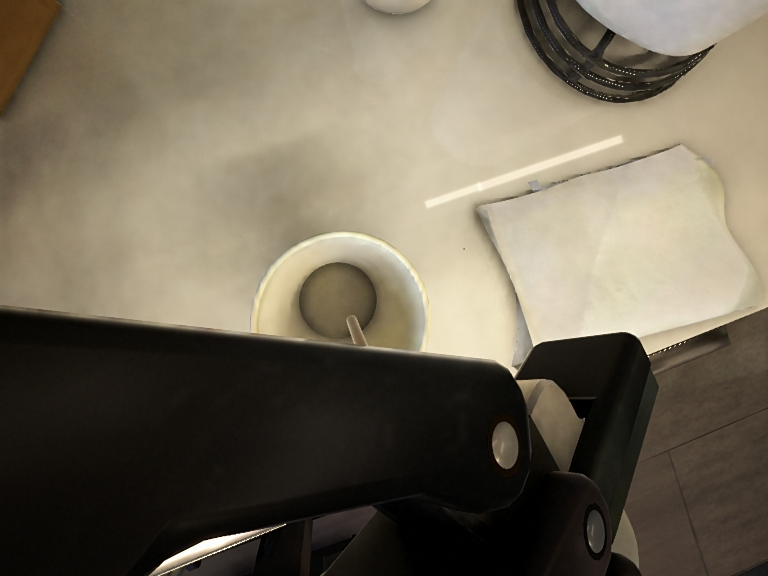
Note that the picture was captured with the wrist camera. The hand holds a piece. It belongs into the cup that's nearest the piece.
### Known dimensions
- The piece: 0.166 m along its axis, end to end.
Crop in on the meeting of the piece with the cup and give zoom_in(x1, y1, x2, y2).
zoom_in(160, 140, 460, 440)
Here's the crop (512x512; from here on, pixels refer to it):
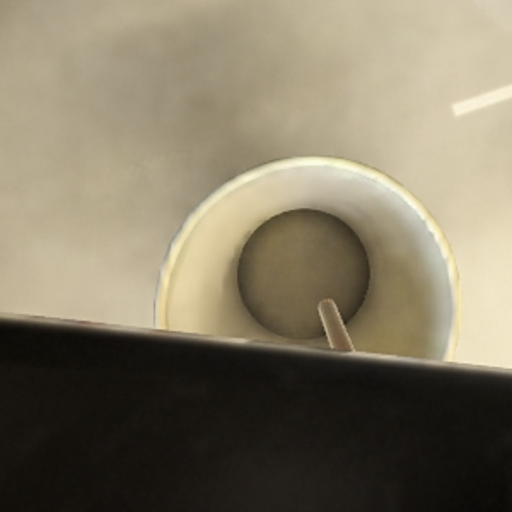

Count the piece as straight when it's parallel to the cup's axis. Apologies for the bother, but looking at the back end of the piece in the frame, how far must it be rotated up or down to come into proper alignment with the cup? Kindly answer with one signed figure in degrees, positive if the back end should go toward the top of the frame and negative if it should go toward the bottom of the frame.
+7°

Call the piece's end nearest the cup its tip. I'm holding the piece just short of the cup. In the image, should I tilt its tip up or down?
Down

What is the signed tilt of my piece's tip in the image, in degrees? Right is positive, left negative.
-2°

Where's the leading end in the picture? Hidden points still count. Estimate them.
(326, 306)

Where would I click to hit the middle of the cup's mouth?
(311, 309)

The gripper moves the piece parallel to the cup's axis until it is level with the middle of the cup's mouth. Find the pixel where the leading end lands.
(325, 303)

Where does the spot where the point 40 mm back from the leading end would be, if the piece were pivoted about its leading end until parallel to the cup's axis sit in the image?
(335, 327)
